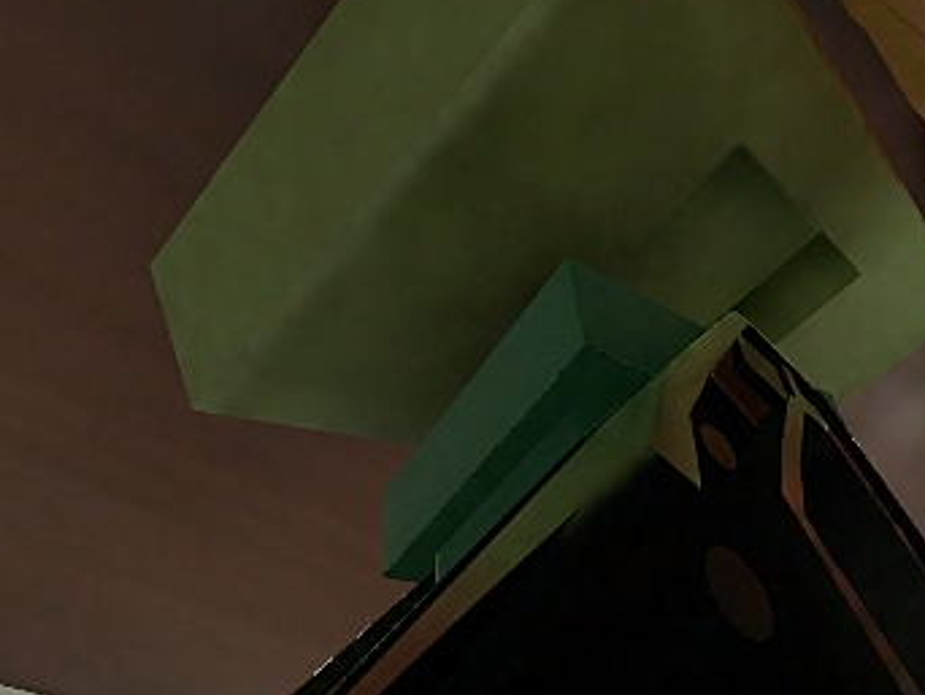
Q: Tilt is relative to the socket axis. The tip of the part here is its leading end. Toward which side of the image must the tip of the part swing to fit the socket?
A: Left
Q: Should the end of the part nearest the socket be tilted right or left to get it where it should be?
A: left
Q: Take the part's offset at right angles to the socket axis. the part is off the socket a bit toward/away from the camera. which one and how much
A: toward, 8.5 mm
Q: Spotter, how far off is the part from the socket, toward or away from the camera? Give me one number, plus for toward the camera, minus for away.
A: +8.5 mm
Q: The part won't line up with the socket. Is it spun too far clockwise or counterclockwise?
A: It's spun 11° too far counterclockwise.
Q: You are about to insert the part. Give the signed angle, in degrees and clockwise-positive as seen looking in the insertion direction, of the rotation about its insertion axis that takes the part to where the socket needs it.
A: +11°
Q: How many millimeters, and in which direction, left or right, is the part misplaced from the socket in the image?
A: 12.7 mm, left
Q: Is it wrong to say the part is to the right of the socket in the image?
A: Yes
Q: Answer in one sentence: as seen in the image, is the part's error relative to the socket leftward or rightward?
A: Its error is leftward.
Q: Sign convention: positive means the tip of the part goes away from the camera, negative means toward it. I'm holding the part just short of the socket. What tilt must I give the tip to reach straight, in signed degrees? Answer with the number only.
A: -15
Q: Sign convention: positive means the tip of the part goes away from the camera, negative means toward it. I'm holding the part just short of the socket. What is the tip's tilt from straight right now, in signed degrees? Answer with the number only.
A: 15
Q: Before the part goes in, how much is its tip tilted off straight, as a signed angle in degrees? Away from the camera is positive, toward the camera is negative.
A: +15°
